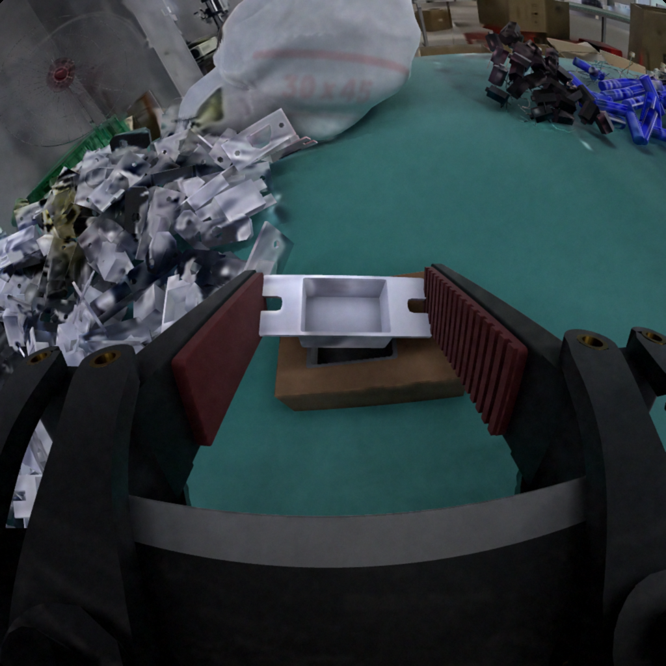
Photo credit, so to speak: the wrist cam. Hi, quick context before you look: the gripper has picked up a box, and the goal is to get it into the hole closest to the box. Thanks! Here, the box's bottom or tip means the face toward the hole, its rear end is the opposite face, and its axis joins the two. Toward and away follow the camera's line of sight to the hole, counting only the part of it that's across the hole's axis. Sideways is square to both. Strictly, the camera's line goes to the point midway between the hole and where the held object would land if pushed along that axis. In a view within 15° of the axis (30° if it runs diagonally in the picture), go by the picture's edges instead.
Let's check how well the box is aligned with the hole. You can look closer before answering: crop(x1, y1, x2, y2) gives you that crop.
crop(290, 270, 440, 420)
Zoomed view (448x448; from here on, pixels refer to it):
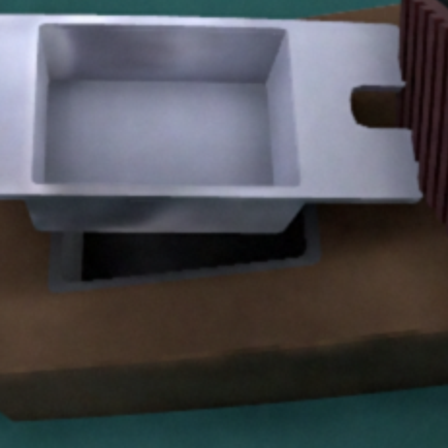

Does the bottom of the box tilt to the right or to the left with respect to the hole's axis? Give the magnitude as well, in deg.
14 degrees left

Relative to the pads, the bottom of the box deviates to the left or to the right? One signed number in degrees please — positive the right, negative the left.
-4

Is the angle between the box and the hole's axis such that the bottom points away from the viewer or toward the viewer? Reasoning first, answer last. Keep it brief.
Bottom at (158, 153)
10 mm back along its center line: (163, 119)
If it were straight, that would be at (138, 112)
The difference has a component of 14.4 px toward the viewer
At about 6.39 px/mm, that's 14.4 / 6.39 = 2.3 mm
Its rear end leans asin(2.3 / 10) = 13° that way, so its bottom points away from the viewer
Answer: away

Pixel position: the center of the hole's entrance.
(179, 191)

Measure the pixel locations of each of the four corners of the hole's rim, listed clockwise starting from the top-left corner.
(68, 135), (293, 102), (306, 256), (60, 283)

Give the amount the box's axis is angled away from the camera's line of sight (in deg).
26

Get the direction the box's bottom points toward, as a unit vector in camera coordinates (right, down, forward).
[-0.03, 0.39, 0.92]

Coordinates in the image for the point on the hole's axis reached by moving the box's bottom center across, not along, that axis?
(160, 150)

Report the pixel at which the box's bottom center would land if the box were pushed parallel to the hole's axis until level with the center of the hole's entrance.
(178, 194)
